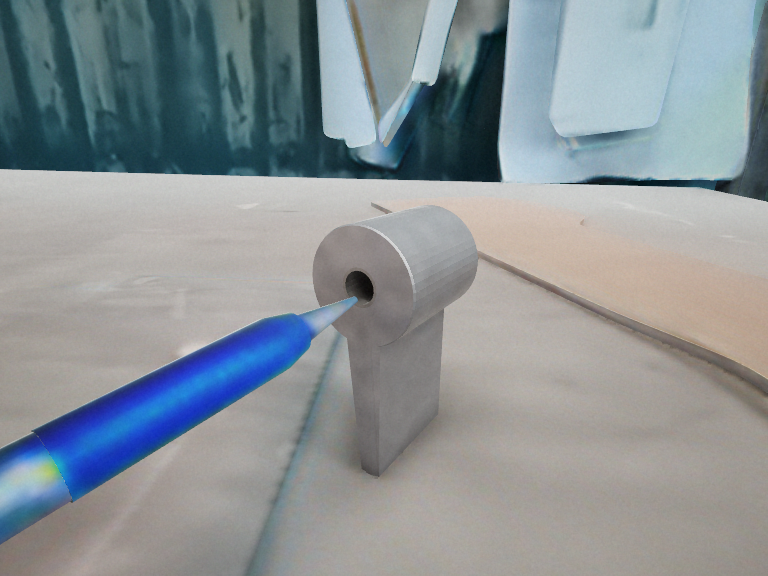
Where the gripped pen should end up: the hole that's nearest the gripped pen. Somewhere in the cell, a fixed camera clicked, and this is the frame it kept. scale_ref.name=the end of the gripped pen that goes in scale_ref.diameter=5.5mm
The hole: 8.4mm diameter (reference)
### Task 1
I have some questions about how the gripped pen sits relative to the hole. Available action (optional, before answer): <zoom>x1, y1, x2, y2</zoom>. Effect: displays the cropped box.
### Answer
<zoom>250, 250, 380, 380</zoom>
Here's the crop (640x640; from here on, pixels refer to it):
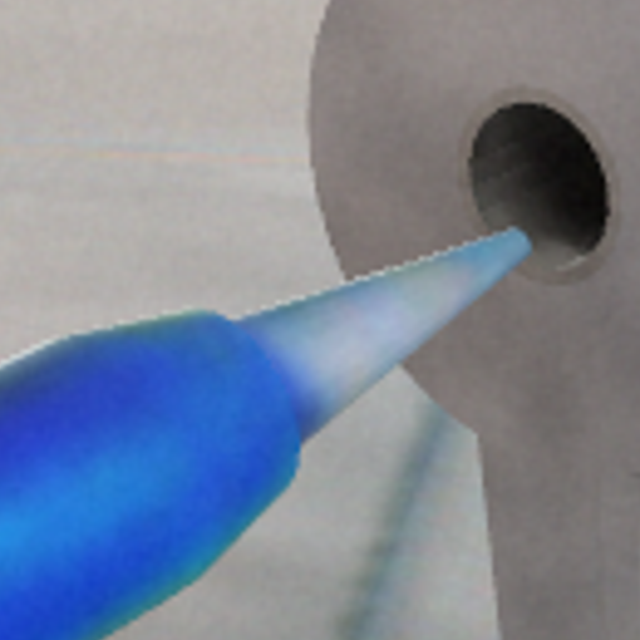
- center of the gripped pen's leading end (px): [518, 244]
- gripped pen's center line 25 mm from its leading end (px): [103, 472]
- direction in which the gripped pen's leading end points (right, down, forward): [0.62, -0.35, 0.71]
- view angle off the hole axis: 41°
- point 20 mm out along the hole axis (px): [246, 318]
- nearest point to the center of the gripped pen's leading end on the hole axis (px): [512, 198]
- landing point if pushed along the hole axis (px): [543, 231]
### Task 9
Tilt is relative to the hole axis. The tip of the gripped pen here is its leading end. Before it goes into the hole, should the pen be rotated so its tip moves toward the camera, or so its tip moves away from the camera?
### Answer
It should be rotated so its tip moves away from the camera.
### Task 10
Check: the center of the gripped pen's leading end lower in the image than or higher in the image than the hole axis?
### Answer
lower
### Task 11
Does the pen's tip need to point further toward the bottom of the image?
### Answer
Yes
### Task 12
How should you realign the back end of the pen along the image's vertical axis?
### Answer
Tilt it up
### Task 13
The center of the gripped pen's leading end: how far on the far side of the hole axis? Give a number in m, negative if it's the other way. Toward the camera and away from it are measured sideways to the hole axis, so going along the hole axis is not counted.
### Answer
0.0009
